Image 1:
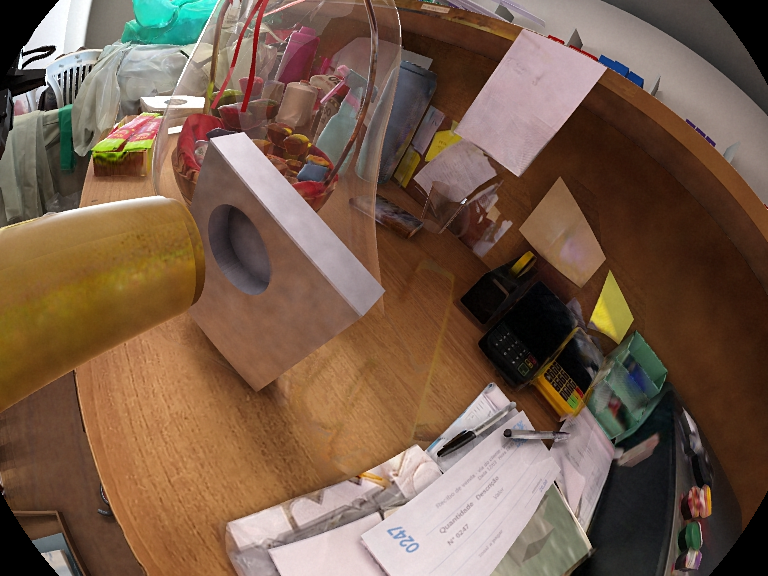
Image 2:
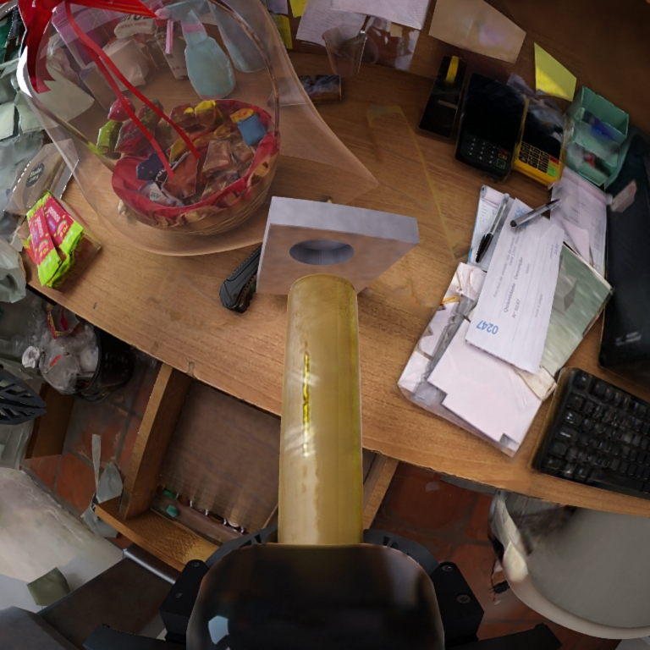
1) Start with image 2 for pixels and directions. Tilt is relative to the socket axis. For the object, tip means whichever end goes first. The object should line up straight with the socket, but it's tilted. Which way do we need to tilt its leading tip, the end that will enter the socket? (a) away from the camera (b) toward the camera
b
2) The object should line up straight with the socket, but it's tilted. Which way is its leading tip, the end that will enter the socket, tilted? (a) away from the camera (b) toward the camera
a
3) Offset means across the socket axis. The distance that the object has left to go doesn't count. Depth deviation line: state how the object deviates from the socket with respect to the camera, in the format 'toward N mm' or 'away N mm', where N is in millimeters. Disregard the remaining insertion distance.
toward 19 mm
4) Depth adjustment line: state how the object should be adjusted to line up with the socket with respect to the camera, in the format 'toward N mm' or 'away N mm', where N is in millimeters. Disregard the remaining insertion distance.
away 19 mm
